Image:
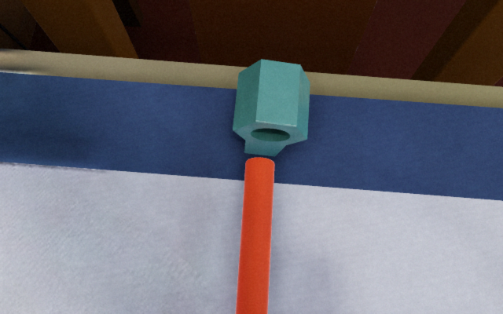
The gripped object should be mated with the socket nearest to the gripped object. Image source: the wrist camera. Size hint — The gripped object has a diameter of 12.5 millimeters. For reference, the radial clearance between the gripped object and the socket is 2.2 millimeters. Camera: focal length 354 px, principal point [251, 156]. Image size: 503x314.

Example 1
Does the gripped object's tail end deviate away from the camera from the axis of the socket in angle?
No

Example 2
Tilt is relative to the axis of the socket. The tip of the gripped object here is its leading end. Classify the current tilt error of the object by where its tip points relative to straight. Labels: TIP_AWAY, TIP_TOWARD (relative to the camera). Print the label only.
TIP_AWAY

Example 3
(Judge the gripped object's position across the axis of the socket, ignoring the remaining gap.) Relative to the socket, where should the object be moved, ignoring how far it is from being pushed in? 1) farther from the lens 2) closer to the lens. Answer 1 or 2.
2

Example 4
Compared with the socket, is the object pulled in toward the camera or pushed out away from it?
Pushed out

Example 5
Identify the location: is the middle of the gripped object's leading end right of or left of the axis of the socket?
Left

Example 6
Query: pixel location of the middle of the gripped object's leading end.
[260, 161]

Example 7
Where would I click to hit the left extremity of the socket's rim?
[250, 133]

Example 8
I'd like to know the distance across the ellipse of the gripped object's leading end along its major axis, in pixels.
29

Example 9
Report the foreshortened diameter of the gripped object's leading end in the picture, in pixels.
10

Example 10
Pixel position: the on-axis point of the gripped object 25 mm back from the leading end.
[256, 219]

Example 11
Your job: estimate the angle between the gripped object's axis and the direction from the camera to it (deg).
71

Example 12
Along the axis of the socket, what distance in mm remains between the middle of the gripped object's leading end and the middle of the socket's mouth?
10.6 mm

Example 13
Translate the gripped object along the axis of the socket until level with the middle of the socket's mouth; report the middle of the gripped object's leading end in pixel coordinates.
[262, 138]

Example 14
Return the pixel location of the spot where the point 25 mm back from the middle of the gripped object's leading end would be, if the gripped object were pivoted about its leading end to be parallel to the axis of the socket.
[255, 219]

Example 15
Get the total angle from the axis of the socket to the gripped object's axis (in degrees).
5
